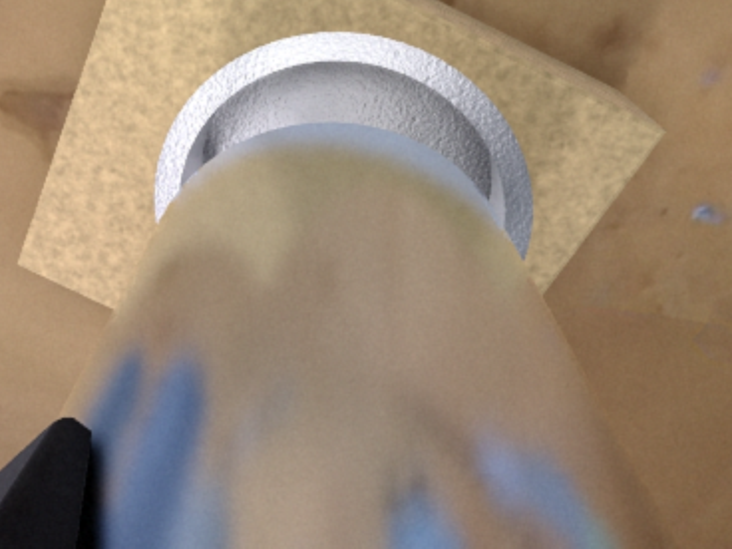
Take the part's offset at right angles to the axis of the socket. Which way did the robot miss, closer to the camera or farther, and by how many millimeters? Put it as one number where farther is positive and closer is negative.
+6 mm
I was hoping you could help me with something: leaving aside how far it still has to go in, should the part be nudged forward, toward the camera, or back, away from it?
forward
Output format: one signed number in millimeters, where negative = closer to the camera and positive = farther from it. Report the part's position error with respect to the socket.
6
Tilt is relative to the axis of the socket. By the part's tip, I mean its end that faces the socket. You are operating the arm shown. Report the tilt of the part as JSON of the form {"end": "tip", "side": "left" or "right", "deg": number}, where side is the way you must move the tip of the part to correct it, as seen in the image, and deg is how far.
{"end": "tip", "side": "right", "deg": 5.0}
